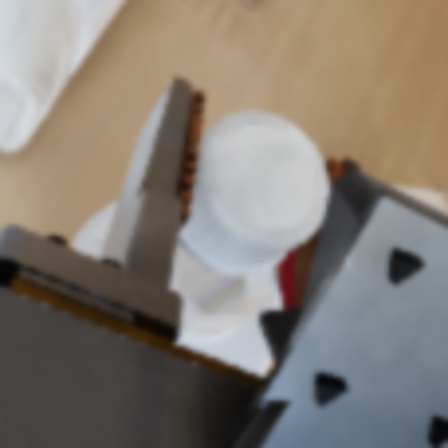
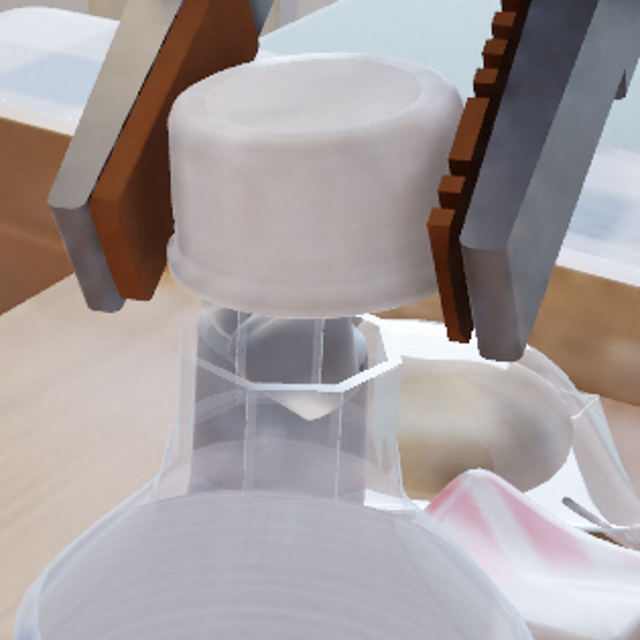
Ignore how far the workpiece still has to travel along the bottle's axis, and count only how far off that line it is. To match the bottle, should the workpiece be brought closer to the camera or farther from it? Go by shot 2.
Farther
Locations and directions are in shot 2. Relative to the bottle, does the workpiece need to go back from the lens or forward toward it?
Back from the lens, 9.8 mm.
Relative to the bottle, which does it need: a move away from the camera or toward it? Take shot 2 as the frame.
away
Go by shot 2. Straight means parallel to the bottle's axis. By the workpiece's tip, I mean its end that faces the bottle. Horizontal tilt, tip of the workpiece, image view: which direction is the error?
Right
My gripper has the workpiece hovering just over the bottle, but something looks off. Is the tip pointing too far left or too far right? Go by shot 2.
Too far right.
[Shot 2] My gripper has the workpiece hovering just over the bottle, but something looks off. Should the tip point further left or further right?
Further left.
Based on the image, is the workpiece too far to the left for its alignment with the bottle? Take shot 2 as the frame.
No
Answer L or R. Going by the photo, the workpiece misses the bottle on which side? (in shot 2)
R
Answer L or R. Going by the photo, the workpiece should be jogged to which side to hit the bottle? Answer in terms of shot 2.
L
